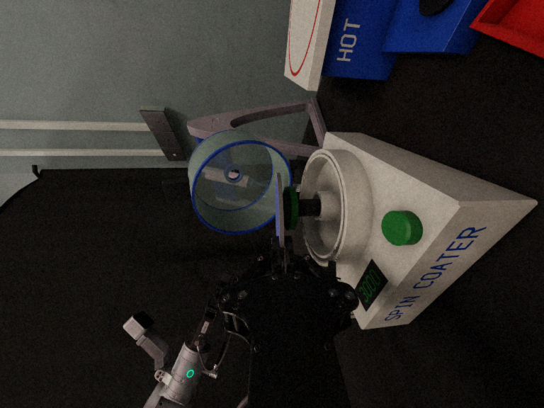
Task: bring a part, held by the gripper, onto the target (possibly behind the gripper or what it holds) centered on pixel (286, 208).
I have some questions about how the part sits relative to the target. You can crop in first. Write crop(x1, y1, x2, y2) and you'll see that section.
crop(220, 130, 360, 270)
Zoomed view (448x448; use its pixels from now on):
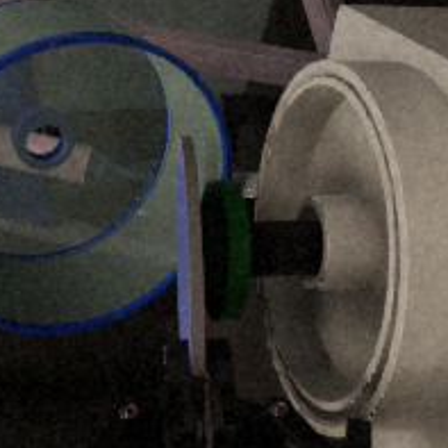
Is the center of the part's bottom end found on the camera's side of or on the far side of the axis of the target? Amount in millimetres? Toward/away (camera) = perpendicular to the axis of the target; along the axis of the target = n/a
Hard to tell from this view: probably between 12.0 mm to the camera's side and 5.0 mm to the far side. I'd look again from closer, or from another side.
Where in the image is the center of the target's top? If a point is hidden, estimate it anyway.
(211, 250)
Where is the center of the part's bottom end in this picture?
(192, 284)
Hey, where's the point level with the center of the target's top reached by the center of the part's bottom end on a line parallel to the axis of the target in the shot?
(213, 283)
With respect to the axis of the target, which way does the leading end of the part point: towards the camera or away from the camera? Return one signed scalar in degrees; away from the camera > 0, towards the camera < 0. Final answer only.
-7
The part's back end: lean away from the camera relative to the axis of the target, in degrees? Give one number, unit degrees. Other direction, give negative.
7
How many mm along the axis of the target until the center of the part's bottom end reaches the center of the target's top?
7.8 mm
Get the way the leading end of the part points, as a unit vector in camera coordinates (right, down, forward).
[1.00, -0.03, 0.01]
